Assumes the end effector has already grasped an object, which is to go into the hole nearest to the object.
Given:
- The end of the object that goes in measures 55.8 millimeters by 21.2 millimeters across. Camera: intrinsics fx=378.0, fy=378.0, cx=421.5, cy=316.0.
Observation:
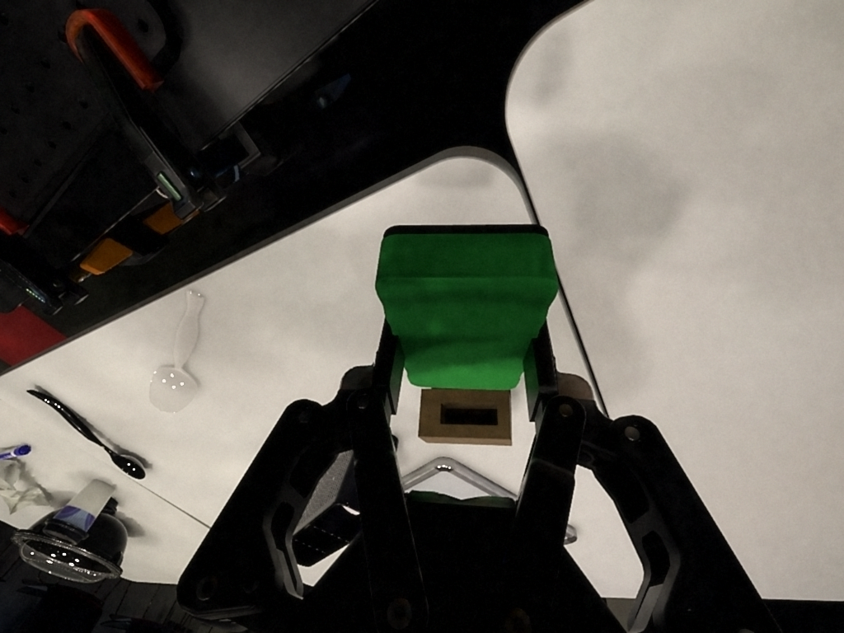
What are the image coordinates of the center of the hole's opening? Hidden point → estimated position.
[468, 413]
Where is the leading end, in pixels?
[462, 370]
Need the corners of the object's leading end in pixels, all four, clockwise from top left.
[418, 351], [507, 353], [509, 390], [415, 387]
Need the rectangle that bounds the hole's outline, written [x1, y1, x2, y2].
[439, 402, 497, 425]
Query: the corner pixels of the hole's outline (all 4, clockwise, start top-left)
[440, 402], [497, 402], [497, 425], [439, 424]
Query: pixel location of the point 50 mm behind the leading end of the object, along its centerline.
[463, 328]
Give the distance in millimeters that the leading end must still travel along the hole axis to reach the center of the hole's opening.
Can't tell exactly from nearly end-on: about 157 to 197 mm. A look from the side would help.
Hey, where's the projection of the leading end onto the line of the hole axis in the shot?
[425, 342]
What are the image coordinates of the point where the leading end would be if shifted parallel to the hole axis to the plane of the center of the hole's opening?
[491, 432]
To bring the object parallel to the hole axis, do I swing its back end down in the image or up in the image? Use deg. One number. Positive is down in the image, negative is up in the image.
1
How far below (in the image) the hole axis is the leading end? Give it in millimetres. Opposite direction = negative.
18.8
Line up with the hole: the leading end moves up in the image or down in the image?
up
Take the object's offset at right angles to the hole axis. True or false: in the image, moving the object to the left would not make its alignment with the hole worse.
True
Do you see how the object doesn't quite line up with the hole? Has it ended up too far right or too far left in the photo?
It's ended up too far right.
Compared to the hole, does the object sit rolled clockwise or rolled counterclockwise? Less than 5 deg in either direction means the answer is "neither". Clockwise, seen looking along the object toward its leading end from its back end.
neither
